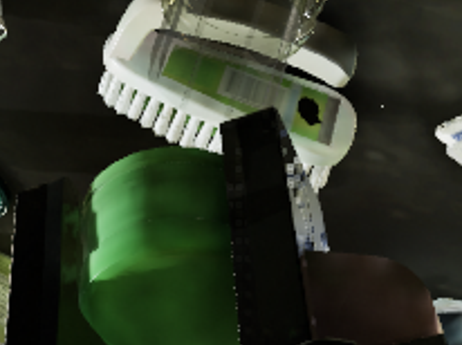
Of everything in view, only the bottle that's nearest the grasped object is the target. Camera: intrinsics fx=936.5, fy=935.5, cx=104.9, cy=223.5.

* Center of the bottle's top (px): (211, 83)
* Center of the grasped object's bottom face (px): (173, 210)
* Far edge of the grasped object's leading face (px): (161, 267)
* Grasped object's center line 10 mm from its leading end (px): (176, 266)
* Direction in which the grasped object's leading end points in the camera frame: [0.01, -0.75, 0.67]
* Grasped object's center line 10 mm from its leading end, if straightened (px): (152, 273)
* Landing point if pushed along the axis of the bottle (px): (211, 92)

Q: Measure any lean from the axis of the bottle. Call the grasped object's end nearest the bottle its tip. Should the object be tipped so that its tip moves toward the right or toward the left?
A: Its tip should move toward the right.

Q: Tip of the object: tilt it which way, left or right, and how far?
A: 15° to the right

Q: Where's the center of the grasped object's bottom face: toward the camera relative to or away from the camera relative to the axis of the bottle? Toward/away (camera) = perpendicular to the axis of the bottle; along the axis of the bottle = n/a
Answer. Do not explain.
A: Away

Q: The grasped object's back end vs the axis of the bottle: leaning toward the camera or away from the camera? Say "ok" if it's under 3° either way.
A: Toward

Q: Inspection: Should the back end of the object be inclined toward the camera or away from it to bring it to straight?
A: The back end should be inclined 18° away from the camera.
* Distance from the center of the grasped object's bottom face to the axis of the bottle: 2.3 mm
